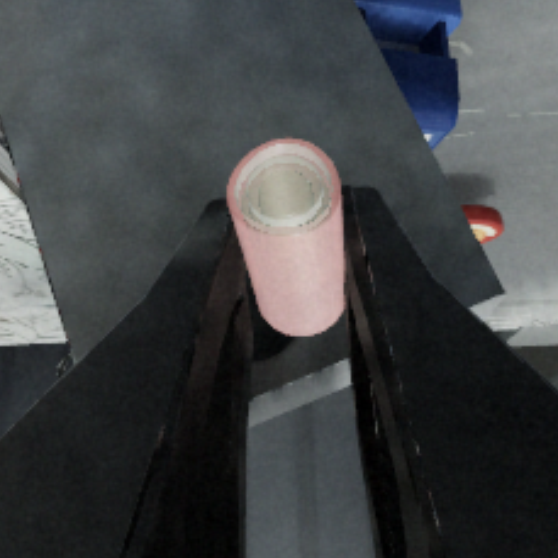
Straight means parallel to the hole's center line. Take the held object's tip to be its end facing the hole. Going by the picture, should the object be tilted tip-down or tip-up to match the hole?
tip-up
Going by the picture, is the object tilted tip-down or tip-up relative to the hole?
tip-down
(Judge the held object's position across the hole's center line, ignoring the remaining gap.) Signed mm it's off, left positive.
-9 mm
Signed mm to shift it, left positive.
9 mm
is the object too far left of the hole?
no
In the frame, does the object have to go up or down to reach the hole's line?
It has to go down in the frame.
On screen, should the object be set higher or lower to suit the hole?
lower
